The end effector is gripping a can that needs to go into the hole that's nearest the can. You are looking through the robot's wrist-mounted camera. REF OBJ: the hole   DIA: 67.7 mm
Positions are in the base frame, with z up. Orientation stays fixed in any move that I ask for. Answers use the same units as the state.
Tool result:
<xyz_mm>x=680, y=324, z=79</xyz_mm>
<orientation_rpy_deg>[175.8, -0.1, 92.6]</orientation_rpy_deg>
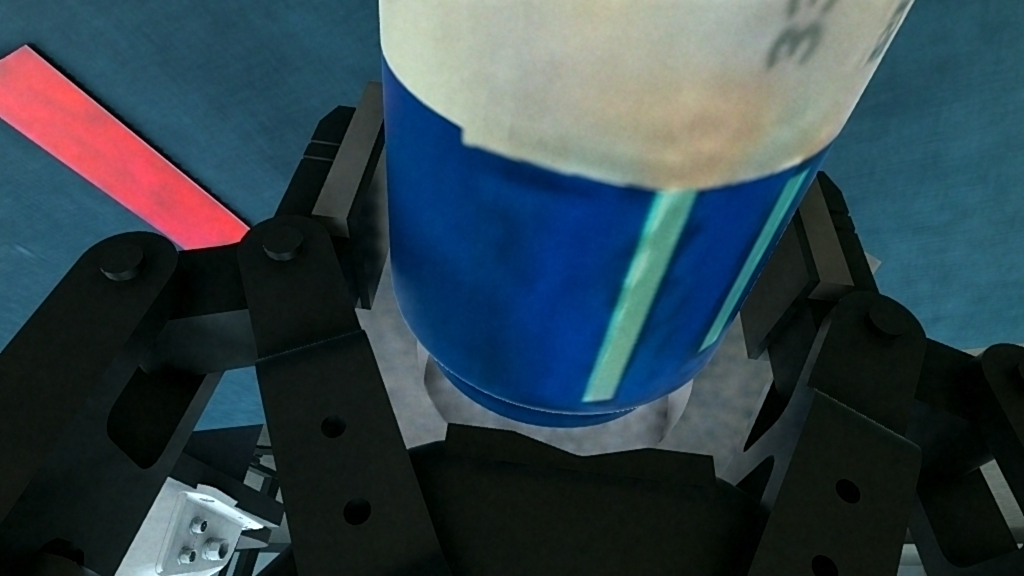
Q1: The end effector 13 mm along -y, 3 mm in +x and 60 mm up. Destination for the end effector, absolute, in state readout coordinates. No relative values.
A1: x=683, y=311, z=139
